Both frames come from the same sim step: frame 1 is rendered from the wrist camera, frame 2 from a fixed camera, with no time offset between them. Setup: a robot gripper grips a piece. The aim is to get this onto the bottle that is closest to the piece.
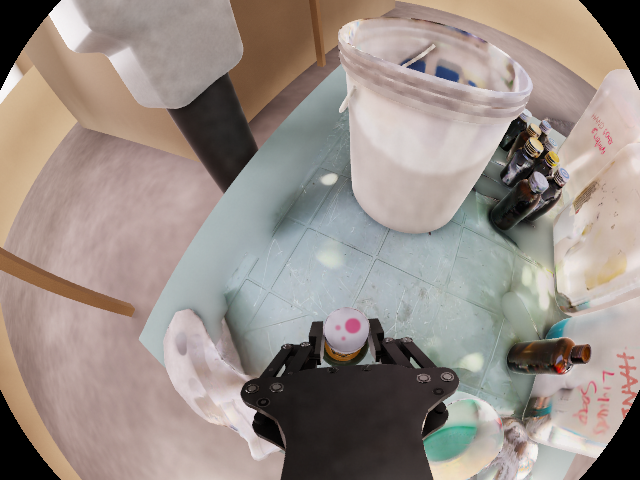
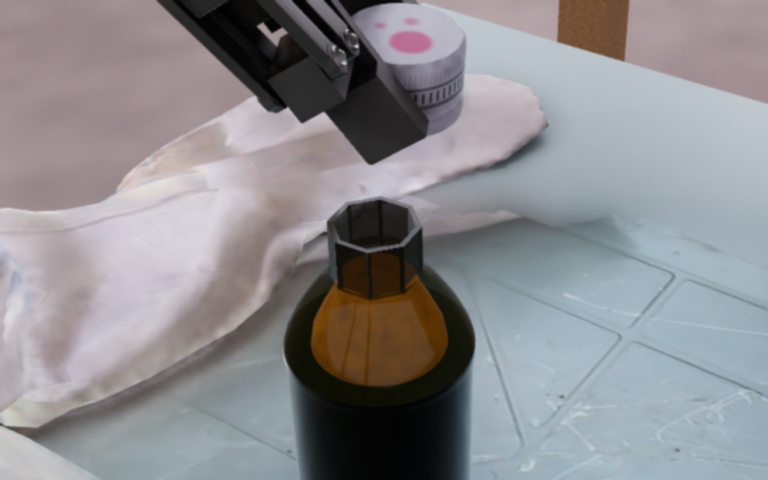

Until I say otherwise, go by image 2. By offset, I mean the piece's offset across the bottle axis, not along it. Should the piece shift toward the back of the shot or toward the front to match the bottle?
Toward the back
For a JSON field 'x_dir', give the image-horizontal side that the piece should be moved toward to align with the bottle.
left
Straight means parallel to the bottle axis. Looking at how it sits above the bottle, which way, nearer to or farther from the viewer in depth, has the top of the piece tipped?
Toward the viewer
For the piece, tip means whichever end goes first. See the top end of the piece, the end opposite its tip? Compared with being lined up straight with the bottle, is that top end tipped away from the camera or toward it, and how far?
Toward the camera, 2 degrees.
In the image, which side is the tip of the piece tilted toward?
Left
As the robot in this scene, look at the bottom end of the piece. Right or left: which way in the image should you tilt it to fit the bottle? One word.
right
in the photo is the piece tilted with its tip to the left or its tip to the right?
left
